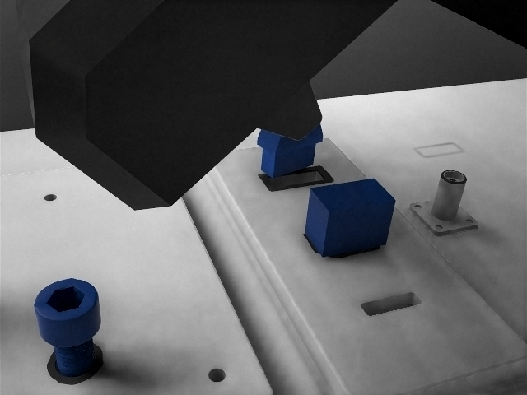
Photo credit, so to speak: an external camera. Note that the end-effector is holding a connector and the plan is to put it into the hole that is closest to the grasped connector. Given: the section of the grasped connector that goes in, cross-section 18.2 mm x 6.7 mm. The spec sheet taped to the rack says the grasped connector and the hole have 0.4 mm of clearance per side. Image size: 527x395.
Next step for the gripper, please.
Roll the connector 17 degrees clockwise, as seen from its top. Shift the connector 4 mm right and 2 mm towards the camera. Then push it straight in.
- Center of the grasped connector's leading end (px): [287, 167]
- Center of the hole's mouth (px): [296, 177]
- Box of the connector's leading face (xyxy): [260, 156, 313, 178]
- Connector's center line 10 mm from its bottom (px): [290, 141]
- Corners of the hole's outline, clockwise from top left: [266, 176], [317, 168], [326, 179], [274, 187]
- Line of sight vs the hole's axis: 59 degrees
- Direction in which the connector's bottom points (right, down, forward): [-0.08, 0.84, 0.54]
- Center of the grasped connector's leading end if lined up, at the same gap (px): [297, 171]
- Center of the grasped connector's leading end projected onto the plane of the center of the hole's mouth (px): [286, 173]
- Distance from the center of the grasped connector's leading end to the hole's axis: 4 mm
